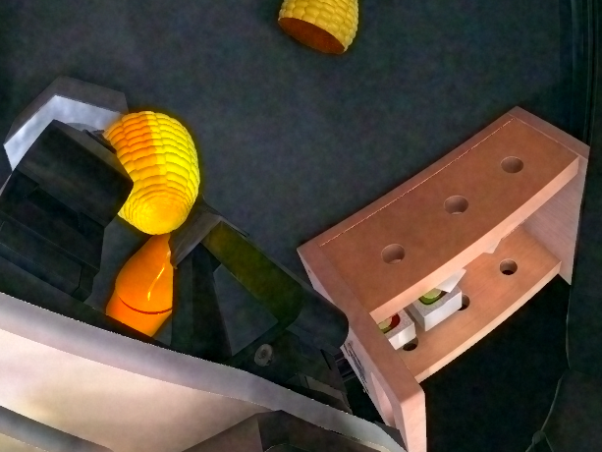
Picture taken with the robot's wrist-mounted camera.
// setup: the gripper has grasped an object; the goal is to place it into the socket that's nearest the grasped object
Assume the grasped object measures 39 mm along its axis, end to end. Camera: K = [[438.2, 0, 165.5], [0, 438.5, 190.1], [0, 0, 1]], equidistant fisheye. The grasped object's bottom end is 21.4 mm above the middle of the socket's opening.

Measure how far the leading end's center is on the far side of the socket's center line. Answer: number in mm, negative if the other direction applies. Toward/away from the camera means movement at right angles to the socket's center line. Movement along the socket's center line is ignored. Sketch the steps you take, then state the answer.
Leading end at (144, 150), socket at (74, 163)
Gap along the axis ≈ 21.4 mm
Pushed straight in, it lands at (139, 130)
Its miss has a component of 27.1 px toward the camera
Scale that way ≈ 2.13 px/mm
Offset = 27.1 / 2.13 = 12.7 mm
Final answer: -12.7
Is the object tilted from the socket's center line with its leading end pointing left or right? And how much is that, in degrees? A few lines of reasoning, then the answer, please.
Leading end at (144, 150)
30 mm back along its center line: (157, 201)
If it were straight, that would be at (155, 187)
The difference has a component of 2.0 px right
At about 3.04 px/mm, that's 2.0 / 3.04 = 0.7 mm
Its tail end leans asin(0.7 / 30) = 1° that way, so its leading end points left
Final answer: left, 1°
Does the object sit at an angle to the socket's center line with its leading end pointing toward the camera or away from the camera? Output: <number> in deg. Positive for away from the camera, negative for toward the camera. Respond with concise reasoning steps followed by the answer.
If it were straight, the object would be seen about 25° from end-on
It's seen about 35° from end-on
Its tail end leans 35 - 25 = 10° away from the camera, so its leading end points toward the camera
Final answer: -10
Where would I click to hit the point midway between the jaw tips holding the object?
(147, 174)
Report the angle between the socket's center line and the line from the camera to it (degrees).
25°
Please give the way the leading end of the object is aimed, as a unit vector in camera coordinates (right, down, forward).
[-0.18, -0.63, 0.75]
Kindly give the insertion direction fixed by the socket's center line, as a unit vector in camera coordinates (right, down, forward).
[-0.16, -0.48, 0.86]
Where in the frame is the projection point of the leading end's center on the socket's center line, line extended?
(72, 186)
